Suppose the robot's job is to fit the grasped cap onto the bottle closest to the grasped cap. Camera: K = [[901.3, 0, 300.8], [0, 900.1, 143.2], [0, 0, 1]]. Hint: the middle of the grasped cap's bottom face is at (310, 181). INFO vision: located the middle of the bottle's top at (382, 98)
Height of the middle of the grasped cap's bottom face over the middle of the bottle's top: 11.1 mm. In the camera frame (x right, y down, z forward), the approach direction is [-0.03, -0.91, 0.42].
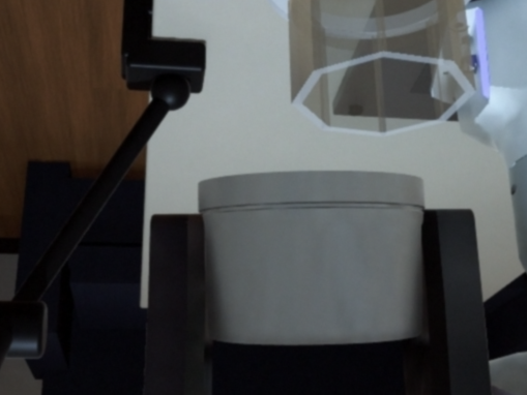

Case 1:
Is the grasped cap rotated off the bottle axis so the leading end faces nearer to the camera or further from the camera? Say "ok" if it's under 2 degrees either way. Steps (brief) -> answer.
If it were straight, the grasped cap would be seen about 68° from end-on
It's seen about 84° from end-on
Its rear end leans 84 - 68 = 16° further from the camera, so its leading end points nearer to the camera
Answer: Nearer

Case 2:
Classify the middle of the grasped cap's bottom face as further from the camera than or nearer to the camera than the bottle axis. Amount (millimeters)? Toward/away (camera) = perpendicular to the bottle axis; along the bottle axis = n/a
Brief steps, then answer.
Leading end at (310, 181), bottle at (382, 98)
Gap along the axis ≈ 11.1 mm
Pushed straight on, it lands at (307, 110)
Its miss has a component of 8.0 px further from the camera
Scale that way ≈ 3.2 px/mm
Offset = 8.0 / 3.2 = 2.5 mm
Answer: Further, 2.5 mm

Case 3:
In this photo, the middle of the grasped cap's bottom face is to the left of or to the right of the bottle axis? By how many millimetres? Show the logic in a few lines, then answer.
Leading end at (310, 181), bottle at (382, 98)
Gap along the axis ≈ 11.1 mm
Pushed straight on, it lands at (307, 110)
Its miss has a component of 75.6 px to the left
Scale that way ≈ 7.03 px/mm
Offset = 75.6 / 7.03 = 10.8 mm
Answer: Left, 10.8 mm

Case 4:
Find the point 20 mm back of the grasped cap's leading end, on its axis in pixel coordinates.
(314, 328)

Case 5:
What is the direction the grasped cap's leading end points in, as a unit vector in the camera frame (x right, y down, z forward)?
[-0.02, -0.99, 0.15]

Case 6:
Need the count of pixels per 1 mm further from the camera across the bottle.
3.3
